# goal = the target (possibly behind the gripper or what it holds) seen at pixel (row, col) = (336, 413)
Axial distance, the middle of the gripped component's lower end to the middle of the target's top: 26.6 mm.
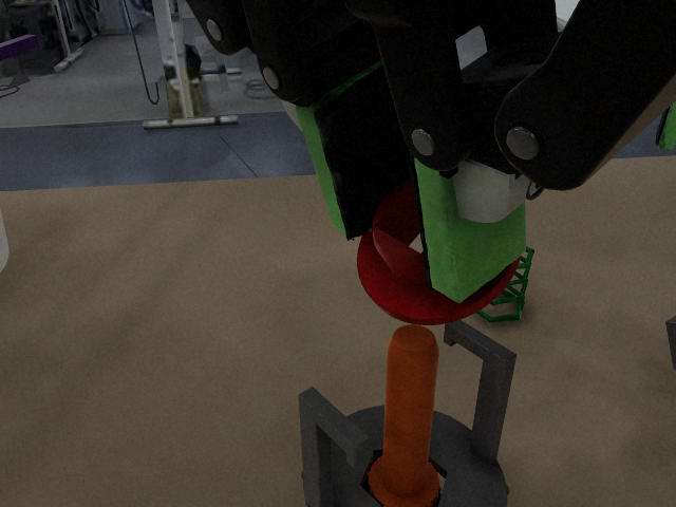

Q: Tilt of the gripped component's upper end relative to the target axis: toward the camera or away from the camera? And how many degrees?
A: 27° toward
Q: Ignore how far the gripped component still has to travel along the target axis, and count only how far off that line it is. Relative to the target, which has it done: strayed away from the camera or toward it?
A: away
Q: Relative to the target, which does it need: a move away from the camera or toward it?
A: toward
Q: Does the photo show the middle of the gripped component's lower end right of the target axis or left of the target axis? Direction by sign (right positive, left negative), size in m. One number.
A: 0.0044
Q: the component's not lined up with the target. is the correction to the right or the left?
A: to the left
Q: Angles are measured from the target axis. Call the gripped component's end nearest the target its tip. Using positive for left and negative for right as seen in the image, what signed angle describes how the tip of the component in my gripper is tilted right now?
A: -20°
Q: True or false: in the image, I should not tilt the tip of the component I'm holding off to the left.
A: False
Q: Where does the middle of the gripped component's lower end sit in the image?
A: [438, 251]
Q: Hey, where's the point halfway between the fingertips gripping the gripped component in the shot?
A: [421, 241]
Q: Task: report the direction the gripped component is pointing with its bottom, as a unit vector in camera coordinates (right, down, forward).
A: [0.42, 0.51, 0.75]
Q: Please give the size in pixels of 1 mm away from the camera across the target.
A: 2.4
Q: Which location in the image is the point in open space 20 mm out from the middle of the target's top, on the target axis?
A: [418, 274]
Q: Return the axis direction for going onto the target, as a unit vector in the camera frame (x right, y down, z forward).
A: [0.01, 0.85, 0.53]
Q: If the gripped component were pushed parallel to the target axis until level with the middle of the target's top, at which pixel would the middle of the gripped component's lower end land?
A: [430, 335]
